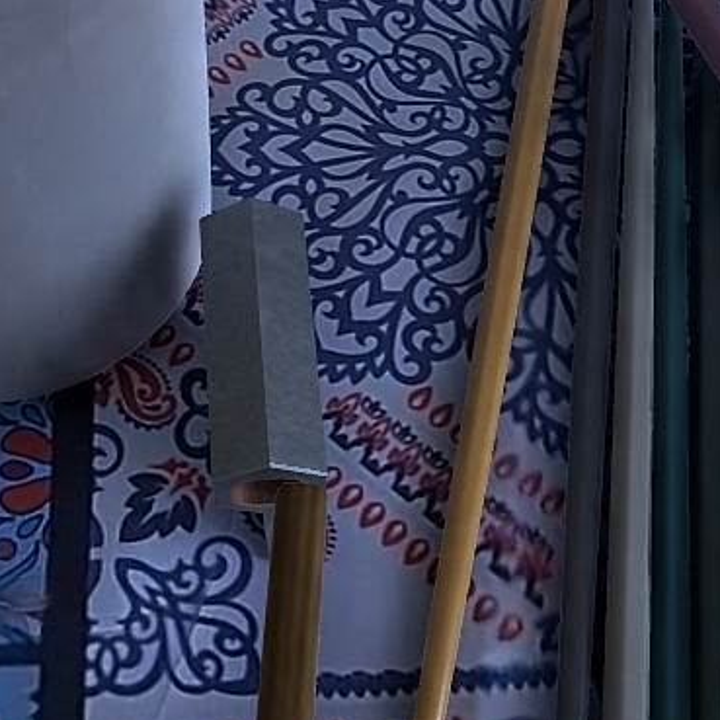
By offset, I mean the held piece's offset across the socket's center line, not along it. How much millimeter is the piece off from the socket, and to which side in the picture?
4.5 mm to the right
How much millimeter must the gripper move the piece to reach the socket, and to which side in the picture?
4.5 mm to the left
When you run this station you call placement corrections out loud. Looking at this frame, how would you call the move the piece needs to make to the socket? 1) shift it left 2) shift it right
1
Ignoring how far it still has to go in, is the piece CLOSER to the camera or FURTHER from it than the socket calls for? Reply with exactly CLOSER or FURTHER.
CLOSER
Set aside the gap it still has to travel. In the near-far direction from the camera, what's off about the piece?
It's too near the camera.
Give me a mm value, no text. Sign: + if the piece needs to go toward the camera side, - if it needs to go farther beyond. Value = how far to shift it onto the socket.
-8.0
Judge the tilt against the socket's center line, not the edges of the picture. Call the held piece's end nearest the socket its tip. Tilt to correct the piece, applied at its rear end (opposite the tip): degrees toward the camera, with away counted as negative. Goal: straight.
-5°
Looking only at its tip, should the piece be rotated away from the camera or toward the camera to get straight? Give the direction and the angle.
Toward the camera, 5°
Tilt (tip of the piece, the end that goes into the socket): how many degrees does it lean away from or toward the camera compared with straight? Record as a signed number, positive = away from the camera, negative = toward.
5°
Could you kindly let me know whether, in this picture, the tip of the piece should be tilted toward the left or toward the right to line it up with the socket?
The tip should be tilted toward the left.
